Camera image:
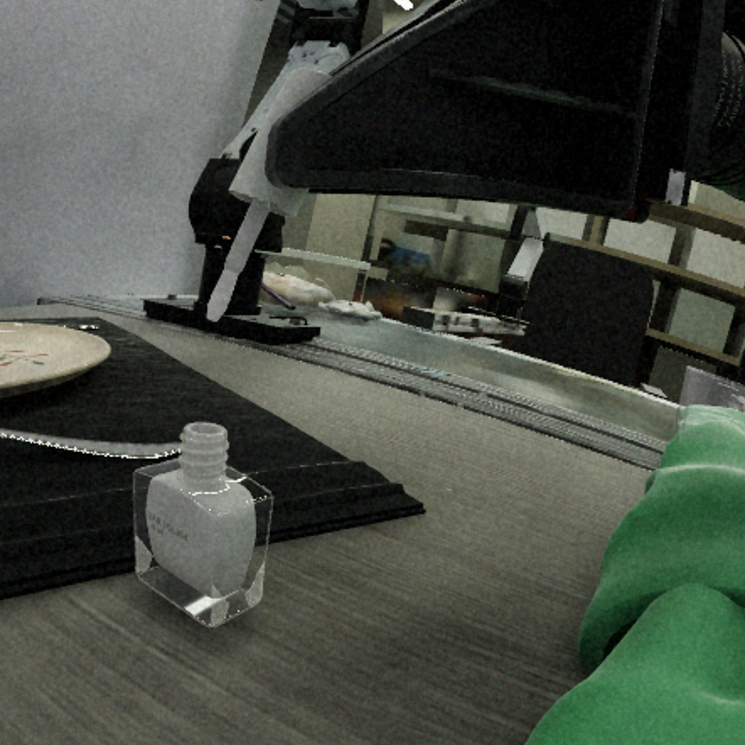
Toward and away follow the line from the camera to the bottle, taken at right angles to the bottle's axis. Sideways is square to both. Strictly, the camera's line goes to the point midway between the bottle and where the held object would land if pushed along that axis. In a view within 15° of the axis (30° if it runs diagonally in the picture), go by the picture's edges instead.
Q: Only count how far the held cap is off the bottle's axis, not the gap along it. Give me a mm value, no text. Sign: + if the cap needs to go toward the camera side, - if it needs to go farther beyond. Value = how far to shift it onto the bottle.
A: -2.0
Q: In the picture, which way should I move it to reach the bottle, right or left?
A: right
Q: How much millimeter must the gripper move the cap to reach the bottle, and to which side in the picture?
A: 1.5 mm to the right
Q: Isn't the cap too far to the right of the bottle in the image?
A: No
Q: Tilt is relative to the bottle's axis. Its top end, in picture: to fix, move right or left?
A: left
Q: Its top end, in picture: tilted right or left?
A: right
